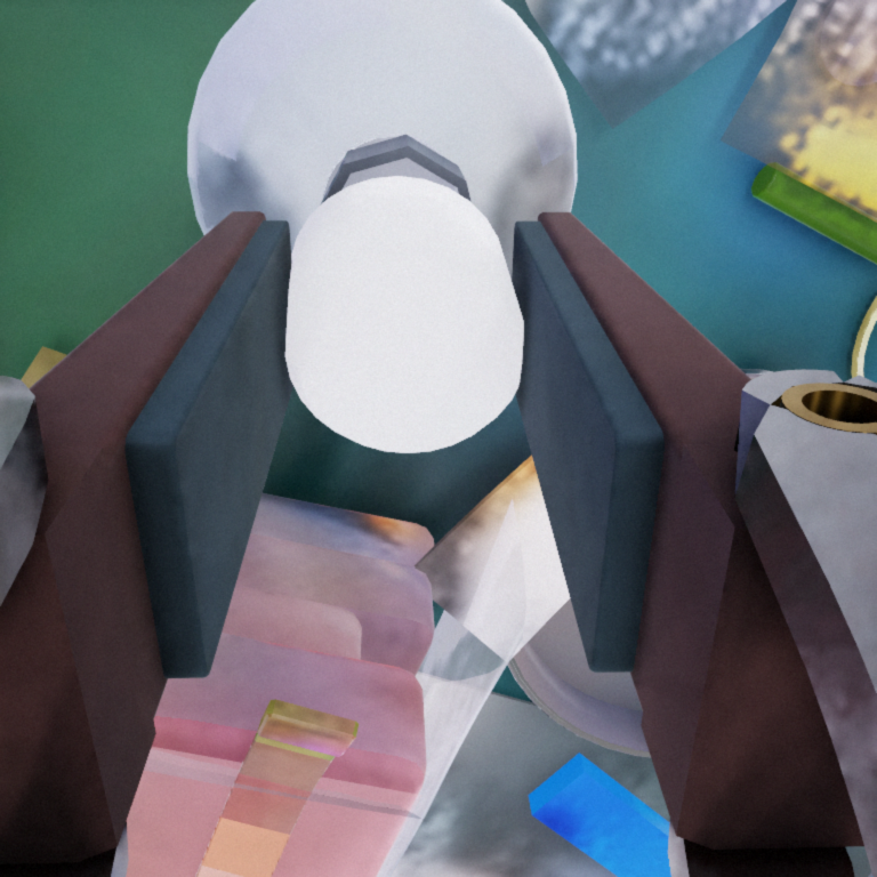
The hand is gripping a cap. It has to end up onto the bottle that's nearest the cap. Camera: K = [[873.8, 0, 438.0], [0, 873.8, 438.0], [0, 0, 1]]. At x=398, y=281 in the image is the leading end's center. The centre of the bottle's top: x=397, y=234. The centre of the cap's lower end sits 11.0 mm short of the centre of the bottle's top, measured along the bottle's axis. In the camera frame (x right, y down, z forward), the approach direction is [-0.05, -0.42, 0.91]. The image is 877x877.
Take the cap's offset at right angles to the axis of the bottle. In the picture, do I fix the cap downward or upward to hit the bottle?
Fix it upward in the picture.
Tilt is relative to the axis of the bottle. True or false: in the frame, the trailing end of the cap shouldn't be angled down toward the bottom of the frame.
True
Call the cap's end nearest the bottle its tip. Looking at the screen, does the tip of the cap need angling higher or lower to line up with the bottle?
Lower
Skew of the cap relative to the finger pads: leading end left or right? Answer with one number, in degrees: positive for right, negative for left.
-1
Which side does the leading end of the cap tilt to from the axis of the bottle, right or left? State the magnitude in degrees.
1 degree right
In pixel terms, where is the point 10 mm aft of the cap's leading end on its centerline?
x=399, y=320
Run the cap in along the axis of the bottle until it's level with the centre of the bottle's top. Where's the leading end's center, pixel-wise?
x=397, y=261
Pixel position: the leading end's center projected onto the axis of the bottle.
x=397, y=252
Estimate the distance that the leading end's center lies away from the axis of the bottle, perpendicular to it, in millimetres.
3.7
